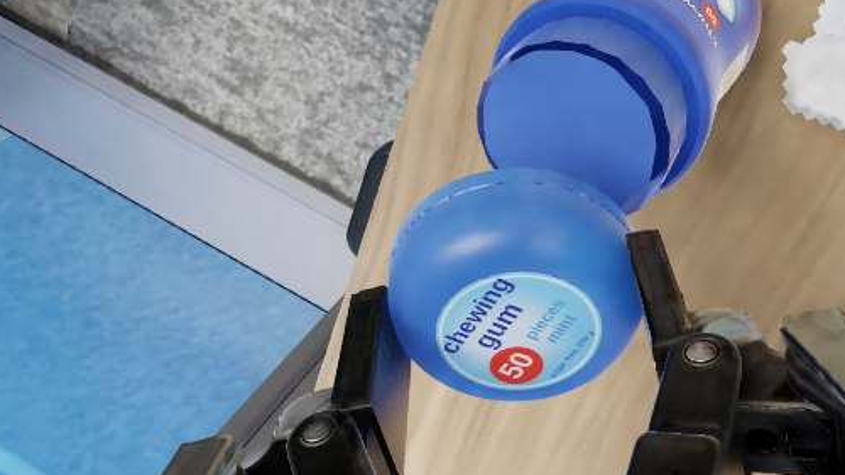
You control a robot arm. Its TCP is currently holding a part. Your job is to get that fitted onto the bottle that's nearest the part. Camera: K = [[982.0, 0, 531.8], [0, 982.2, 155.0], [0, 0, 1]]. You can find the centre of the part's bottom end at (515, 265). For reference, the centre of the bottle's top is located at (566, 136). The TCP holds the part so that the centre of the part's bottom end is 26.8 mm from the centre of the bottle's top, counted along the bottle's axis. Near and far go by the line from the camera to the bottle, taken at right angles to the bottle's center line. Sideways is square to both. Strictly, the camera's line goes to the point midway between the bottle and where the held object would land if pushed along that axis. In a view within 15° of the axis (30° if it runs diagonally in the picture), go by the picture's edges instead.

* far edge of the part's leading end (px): (460, 345)
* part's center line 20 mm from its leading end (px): (518, 331)
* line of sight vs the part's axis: 41°
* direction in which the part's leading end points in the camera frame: [-0.05, -0.57, 0.82]
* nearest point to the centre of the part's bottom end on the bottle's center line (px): (524, 190)
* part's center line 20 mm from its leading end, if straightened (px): (478, 318)
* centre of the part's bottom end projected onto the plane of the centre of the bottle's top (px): (556, 206)
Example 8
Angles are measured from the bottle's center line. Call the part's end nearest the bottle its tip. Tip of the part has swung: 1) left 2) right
1
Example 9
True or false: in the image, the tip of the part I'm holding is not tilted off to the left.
False
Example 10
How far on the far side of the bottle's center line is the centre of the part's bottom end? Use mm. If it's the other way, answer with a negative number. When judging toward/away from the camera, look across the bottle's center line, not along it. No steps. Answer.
17.8
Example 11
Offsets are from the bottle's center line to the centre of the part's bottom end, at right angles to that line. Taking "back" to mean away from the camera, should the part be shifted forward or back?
forward
